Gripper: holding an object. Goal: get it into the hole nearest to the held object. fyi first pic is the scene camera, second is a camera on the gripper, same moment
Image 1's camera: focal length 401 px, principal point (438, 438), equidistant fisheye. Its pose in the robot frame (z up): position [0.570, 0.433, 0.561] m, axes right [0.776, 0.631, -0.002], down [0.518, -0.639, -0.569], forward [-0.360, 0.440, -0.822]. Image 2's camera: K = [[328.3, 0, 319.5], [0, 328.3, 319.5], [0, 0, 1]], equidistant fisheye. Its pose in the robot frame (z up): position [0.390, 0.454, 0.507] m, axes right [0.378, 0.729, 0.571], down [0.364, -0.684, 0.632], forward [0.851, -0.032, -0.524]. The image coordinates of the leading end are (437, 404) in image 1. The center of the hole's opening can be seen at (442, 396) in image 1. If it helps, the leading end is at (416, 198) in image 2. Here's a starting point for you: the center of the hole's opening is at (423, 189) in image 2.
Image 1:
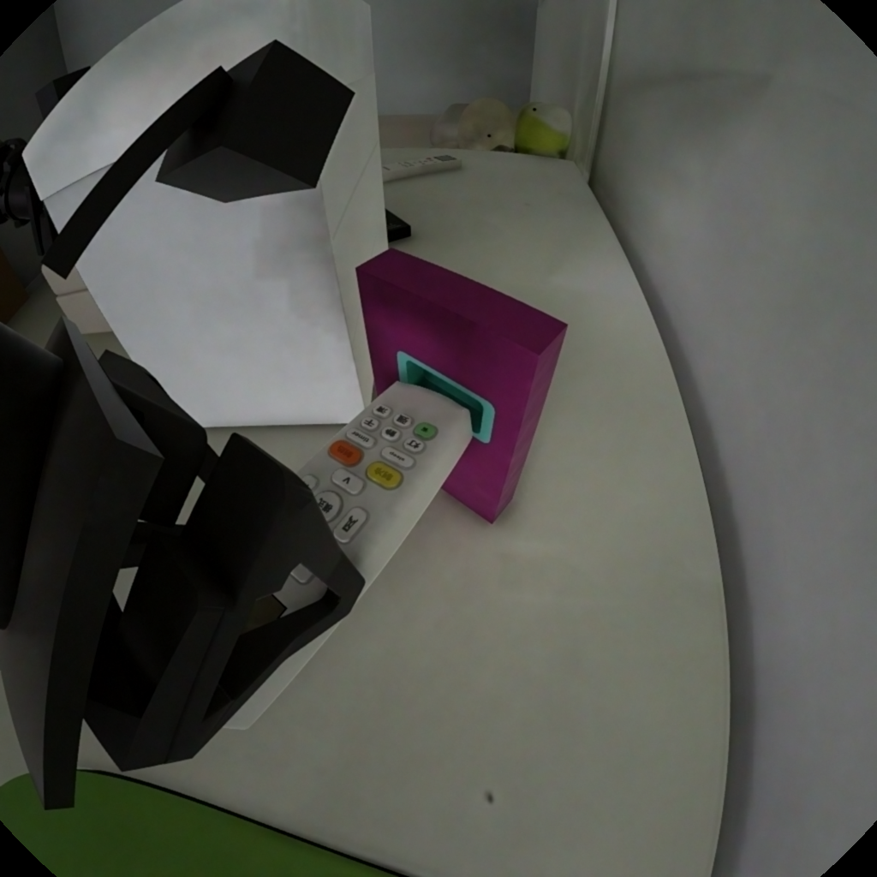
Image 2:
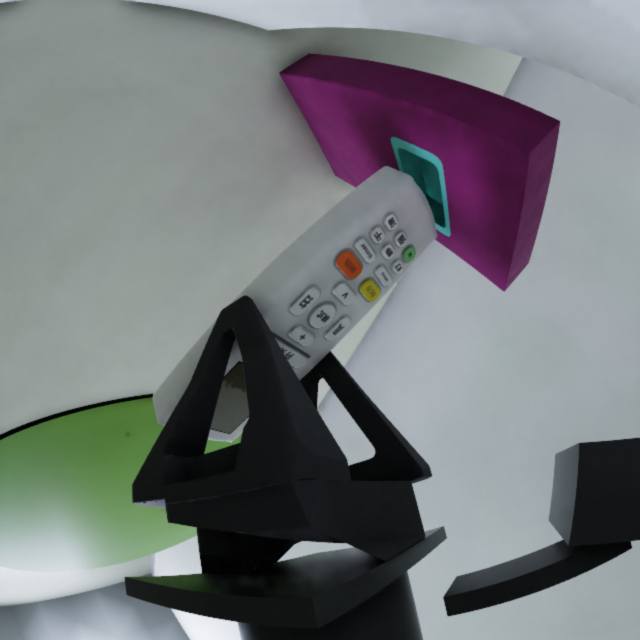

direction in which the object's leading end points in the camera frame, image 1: [0.58, -0.68, 0.45]
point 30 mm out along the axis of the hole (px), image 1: (396, 440)
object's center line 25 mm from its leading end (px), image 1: (401, 445)
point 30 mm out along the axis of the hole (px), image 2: (376, 232)
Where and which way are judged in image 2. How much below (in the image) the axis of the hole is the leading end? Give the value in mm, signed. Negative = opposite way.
1
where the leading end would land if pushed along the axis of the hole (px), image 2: (424, 191)
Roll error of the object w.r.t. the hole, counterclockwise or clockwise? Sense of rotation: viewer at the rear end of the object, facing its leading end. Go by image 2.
counterclockwise
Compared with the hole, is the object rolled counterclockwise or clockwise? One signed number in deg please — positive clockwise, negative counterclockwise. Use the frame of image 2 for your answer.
-9
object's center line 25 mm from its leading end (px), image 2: (378, 235)
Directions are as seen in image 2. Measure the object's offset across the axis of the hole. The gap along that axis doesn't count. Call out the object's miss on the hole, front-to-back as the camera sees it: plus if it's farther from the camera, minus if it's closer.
+1 mm
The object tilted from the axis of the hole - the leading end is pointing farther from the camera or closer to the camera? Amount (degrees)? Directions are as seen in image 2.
4° closer
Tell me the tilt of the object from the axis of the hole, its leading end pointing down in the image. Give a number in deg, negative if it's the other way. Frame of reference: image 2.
-2
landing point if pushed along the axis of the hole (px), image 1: (444, 398)
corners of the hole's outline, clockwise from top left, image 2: (396, 145), (437, 165), (446, 230), (413, 208)
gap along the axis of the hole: 5 mm
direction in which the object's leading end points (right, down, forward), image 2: [0.71, -0.70, -0.10]
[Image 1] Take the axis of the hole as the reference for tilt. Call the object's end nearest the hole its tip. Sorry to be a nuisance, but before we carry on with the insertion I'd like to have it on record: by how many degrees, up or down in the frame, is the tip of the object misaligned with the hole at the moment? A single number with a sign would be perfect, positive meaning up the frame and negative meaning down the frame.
+4°
